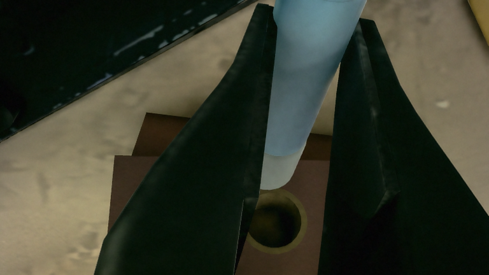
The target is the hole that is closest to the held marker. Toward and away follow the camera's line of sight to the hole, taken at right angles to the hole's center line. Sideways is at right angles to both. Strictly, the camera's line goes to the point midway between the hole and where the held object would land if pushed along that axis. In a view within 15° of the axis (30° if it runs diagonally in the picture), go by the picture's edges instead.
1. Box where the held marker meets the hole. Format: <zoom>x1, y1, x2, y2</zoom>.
<zoom>120, 15, 380, 275</zoom>
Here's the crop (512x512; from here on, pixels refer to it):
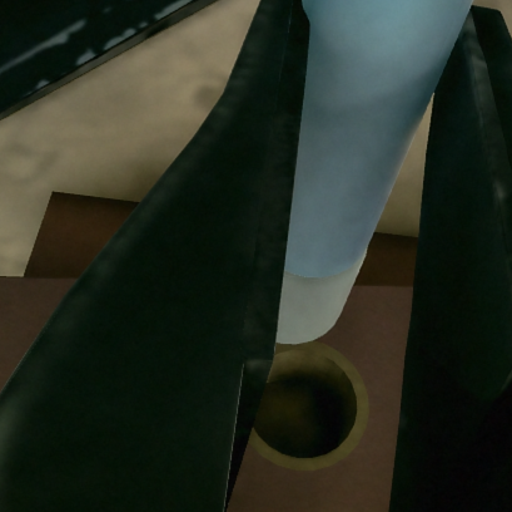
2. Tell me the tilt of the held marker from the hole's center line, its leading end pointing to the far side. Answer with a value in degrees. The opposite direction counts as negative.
-4
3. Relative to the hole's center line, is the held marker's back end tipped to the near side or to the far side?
Far side
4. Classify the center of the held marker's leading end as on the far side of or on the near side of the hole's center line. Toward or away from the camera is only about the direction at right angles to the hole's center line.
Far side
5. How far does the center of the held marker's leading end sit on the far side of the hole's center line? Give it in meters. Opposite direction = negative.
+0.0055
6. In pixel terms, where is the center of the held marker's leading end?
(286, 297)
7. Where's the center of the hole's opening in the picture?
(301, 402)
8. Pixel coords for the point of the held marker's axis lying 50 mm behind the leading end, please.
(338, 136)
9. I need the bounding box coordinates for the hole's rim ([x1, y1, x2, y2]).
[246, 349, 357, 458]
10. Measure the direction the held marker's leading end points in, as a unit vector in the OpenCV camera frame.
[-0.12, 0.51, 0.85]
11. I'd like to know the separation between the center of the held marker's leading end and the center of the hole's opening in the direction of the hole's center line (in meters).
0.0330 m
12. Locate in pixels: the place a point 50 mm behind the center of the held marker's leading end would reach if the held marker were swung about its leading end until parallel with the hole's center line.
(336, 160)
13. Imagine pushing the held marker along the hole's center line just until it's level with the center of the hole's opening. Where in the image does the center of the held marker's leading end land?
(264, 358)
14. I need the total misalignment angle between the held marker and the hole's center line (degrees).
5°
